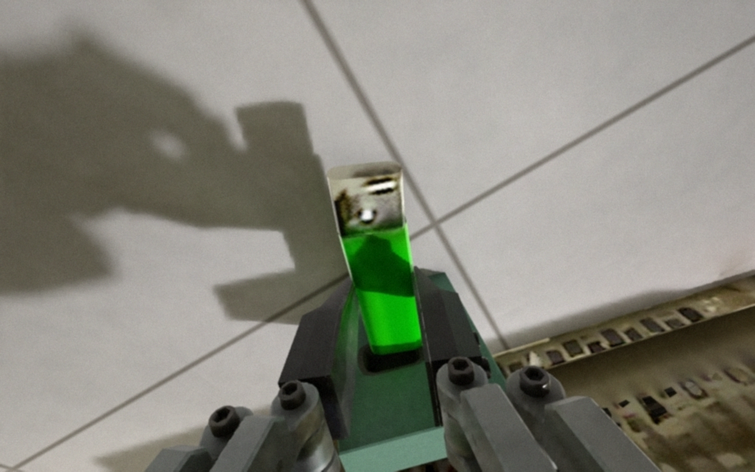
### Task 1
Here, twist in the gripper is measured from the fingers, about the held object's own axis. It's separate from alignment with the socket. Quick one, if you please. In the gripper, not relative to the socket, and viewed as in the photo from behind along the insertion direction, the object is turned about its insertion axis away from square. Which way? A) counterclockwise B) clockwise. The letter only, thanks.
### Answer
A
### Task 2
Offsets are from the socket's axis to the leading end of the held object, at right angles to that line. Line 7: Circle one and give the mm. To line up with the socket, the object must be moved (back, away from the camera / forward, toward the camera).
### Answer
Forward, toward the camera, 3 mm
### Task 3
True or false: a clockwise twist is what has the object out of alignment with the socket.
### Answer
True
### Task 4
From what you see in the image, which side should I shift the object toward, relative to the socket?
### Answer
The left
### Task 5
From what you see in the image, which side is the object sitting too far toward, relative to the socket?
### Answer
The right
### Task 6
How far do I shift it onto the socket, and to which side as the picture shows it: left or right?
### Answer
3 mm to the left
